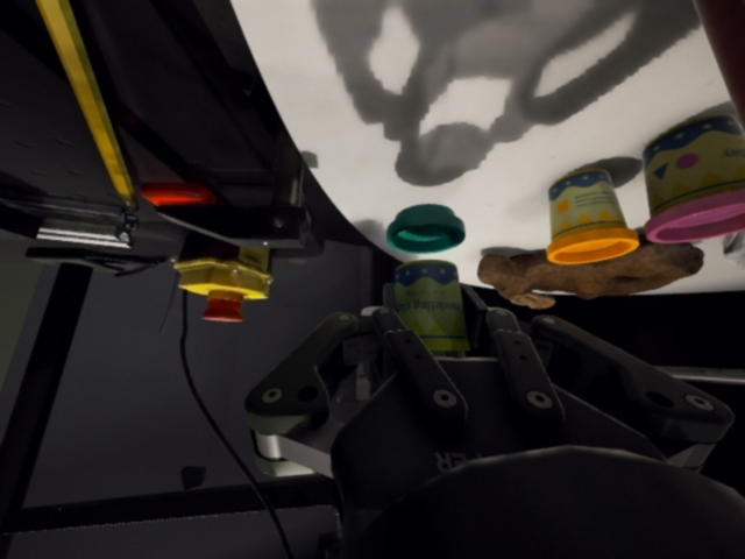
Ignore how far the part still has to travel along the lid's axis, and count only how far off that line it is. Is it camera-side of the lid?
Yes.
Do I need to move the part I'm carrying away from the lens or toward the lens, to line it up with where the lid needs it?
I need to move it away from the lens.
